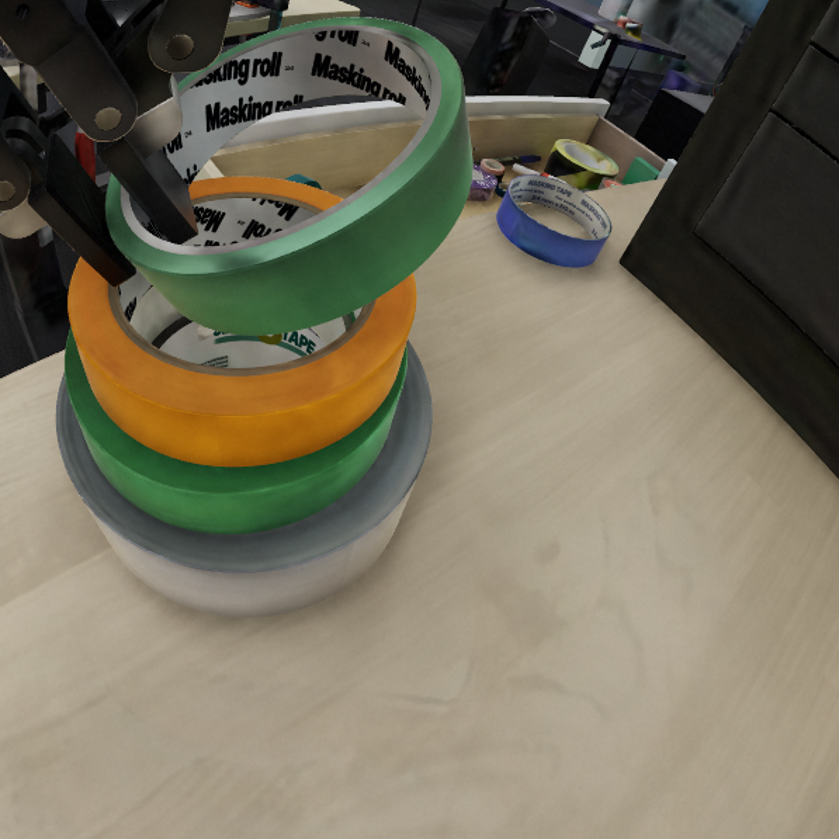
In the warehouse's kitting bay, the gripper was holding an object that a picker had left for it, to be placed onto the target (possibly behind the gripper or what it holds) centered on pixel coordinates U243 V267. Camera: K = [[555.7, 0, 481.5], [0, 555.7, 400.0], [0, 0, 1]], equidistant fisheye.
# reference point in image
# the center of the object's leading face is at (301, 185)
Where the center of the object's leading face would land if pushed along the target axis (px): (291, 266)
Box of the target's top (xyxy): [67, 175, 415, 416]
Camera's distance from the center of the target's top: 16.8 cm
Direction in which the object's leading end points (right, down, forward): [0.07, 0.37, 0.93]
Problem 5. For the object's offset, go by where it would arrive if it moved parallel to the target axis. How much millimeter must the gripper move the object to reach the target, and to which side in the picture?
14.4 mm to the left
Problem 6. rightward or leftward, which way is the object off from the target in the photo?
rightward
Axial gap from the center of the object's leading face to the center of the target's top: 28.3 mm
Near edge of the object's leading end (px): (315, 327)
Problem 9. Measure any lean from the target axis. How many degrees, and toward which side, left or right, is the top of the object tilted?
25 degrees, left
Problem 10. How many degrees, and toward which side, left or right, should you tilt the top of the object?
25 degrees, right
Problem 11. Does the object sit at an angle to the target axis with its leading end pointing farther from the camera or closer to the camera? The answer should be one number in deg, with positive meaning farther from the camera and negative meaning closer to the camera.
13
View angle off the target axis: 50 degrees
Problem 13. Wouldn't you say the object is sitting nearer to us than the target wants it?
No
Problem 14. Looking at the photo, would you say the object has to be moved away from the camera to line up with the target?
No
